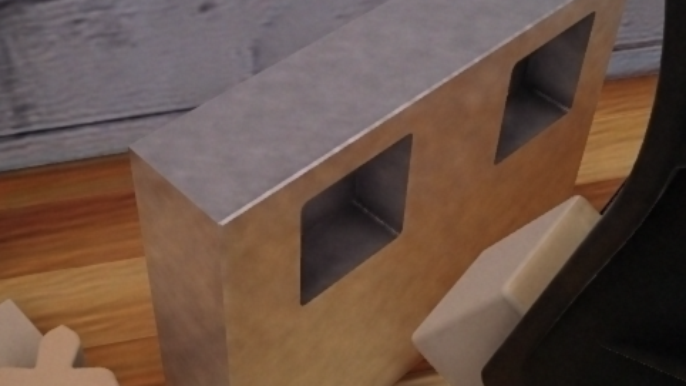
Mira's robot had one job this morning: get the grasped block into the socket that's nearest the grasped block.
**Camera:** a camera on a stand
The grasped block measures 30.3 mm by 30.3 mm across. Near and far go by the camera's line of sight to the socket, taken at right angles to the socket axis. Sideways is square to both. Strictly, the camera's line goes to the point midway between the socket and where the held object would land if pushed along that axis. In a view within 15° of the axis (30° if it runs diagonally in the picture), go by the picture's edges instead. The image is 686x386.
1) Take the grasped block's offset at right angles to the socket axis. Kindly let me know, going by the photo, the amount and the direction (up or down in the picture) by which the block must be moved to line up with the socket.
Down, 8.7 mm

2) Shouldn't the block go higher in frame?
No

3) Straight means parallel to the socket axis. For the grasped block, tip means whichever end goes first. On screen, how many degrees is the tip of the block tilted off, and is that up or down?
11°, up

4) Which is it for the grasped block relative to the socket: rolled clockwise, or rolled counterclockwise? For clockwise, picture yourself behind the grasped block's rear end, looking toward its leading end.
Clockwise

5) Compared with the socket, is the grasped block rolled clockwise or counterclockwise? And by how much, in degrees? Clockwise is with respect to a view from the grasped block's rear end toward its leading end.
Clockwise, 6°

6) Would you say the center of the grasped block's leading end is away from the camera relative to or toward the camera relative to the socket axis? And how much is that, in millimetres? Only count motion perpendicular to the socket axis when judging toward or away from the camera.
Toward, 6.6 mm

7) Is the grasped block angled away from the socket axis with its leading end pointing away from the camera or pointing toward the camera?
Toward

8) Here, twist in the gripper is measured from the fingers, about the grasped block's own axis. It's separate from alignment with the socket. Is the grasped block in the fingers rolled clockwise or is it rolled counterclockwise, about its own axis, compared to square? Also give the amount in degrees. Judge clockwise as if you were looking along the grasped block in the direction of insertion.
0°

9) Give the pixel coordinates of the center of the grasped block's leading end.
[492, 265]

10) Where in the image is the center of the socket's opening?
[356, 220]

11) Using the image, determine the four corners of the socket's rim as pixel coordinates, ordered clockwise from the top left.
[300, 205], [413, 130], [402, 234], [300, 308]

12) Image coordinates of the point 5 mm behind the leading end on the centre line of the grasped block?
[510, 286]

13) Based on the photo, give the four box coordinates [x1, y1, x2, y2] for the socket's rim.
[300, 130, 413, 308]

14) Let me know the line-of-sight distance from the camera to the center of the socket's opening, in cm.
20.0 cm

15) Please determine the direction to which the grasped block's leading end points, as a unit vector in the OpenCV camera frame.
[-0.67, -0.74, 0.08]

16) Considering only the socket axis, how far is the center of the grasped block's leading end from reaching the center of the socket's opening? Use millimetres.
31.3 mm

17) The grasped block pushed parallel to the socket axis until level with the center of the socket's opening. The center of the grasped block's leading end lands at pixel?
[369, 177]

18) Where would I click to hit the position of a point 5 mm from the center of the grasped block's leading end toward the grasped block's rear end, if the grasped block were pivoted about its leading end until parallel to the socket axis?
[514, 281]
